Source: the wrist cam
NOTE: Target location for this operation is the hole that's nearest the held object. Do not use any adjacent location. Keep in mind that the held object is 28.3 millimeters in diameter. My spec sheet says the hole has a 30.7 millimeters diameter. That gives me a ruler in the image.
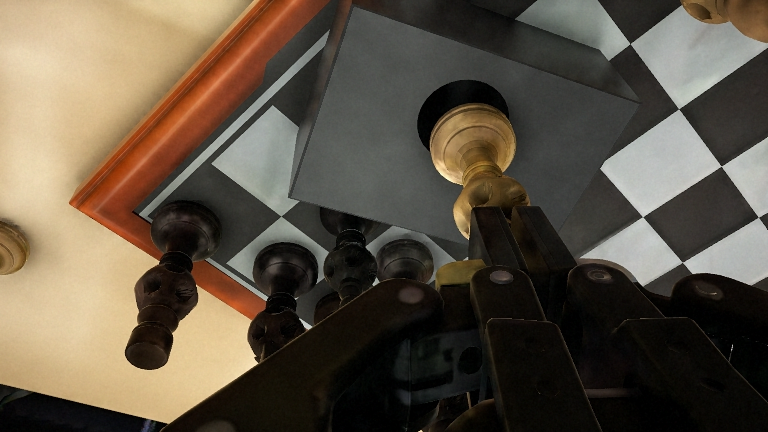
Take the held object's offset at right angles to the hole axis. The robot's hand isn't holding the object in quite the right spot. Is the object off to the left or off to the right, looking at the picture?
It's off to the right.
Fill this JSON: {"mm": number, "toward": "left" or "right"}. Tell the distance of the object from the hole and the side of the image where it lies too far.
{"mm": 0.9, "toward": "right"}
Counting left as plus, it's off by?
-0.9 mm
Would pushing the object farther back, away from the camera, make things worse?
Yes
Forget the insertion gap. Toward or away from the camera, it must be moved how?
Toward the camera
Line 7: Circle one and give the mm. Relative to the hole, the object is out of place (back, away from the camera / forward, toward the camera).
Back, away from the camera, 7.0 mm
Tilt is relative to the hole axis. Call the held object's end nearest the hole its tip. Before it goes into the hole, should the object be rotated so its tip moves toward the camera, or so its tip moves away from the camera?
It should be rotated so its tip moves toward the camera.
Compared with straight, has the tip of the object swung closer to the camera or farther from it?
farther
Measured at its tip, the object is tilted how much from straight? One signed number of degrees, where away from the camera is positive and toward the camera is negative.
+2°
